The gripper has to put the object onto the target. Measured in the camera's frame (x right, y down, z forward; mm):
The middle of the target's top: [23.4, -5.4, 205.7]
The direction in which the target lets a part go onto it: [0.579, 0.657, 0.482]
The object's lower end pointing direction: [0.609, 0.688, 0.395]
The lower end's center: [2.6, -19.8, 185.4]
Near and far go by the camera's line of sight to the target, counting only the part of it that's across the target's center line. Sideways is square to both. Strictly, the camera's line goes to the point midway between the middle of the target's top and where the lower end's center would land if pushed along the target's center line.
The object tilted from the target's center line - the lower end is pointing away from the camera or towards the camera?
towards

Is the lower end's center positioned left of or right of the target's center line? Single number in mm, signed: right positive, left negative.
-5.4

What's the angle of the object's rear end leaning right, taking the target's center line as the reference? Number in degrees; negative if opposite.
-1

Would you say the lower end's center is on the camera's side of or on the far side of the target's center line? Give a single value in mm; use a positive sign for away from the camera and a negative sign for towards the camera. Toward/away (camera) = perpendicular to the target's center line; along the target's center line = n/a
-6.6
